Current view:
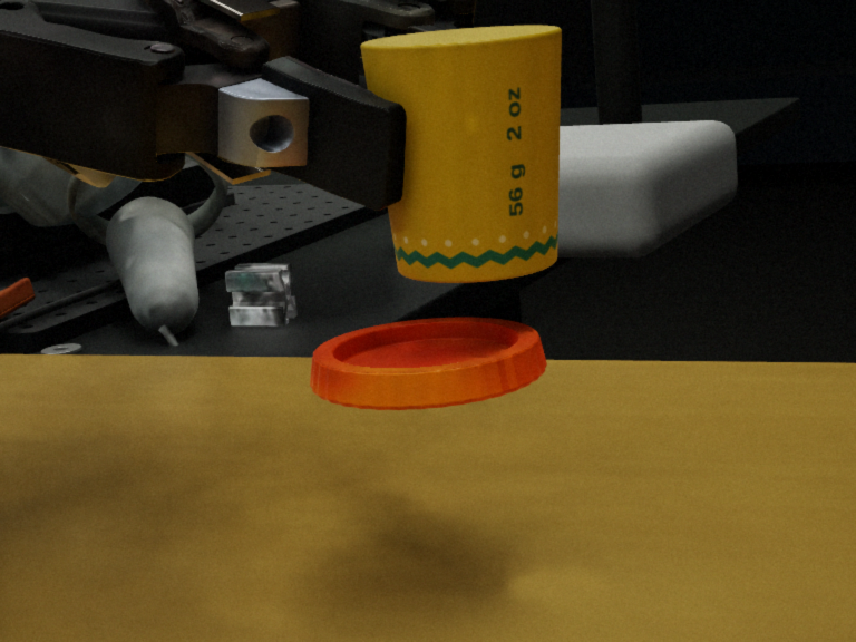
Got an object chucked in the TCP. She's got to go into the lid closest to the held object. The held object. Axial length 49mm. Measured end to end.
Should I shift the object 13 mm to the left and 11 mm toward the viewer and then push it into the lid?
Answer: Yes. It's already straight, so go ahead.
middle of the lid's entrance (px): (425, 343)
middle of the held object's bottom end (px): (477, 264)
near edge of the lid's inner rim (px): (425, 366)
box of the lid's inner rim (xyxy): [333, 321, 518, 367]
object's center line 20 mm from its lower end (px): (470, 173)
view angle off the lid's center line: 77 deg
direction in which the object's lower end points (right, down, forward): [0.08, 0.97, 0.25]
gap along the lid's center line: 14 mm
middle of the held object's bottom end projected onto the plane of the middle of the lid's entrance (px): (482, 326)
